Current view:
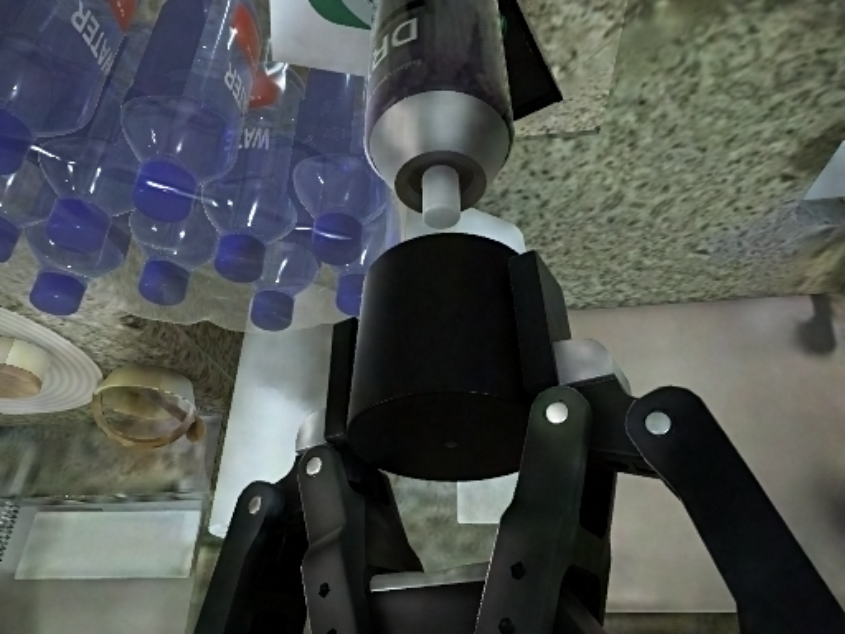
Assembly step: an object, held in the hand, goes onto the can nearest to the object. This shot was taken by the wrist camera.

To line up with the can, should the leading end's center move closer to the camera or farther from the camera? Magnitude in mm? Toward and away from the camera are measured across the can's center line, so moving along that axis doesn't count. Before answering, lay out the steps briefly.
Leading end at (449, 295), can at (441, 218)
Gap along the axis ≈ 25.3 mm
Pushed straight on, it lands at (447, 228)
Its miss has a component of 9.6 px farther from the camera
Scale that way ≈ 2.04 px/mm
Offset = 9.6 / 2.04 = 4.7 mm
=> 4.7 mm closer

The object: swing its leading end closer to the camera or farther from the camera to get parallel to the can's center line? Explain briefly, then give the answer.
Leading end at (449, 295)
30 mm back along its center line: (450, 382)
If it were straight, that would be at (453, 389)
The difference has a component of 5.6 px closer to the camera
At about 1.46 px/mm, that's 5.6 / 1.46 = 3.8 mm
Its rear end leans asin(3.8 / 30) = 7° that way, so its leading end points farther from the camera
=> Closer

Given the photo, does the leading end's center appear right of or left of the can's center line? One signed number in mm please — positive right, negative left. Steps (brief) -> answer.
Leading end at (449, 295), can at (441, 218)
Gap along the axis ≈ 25.3 mm
Pushed straight on, it lands at (447, 228)
Its miss has a component of 5.3 px right
Scale that way ≈ 3.16 px/mm
Offset = 5.3 / 3.16 = 1.7 mm
=> 1.7
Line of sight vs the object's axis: 50°
